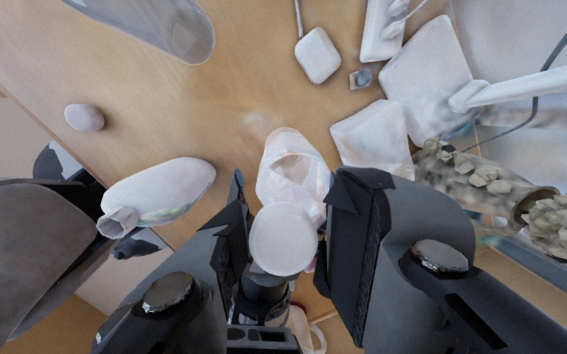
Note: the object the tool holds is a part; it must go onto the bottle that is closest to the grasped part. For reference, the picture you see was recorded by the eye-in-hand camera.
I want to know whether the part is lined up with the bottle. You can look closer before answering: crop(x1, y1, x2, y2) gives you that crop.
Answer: crop(220, 150, 390, 320)
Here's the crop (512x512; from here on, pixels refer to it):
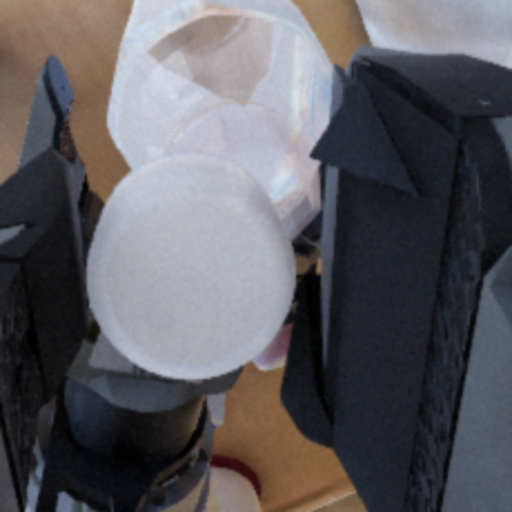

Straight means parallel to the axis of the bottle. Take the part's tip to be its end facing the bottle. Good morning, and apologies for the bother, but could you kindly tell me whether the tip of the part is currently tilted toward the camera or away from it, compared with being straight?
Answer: Away

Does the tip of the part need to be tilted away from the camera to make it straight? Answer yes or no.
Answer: no

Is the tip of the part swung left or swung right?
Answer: It's swung left.

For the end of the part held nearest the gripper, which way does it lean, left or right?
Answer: right

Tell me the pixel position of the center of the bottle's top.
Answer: (259, 197)

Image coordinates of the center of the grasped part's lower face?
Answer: (189, 238)

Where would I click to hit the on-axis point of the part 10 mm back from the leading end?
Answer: (190, 261)

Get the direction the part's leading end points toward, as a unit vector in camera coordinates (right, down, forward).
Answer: [-0.03, -0.05, 1.00]

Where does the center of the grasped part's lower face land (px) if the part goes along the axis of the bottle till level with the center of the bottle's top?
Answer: (186, 202)
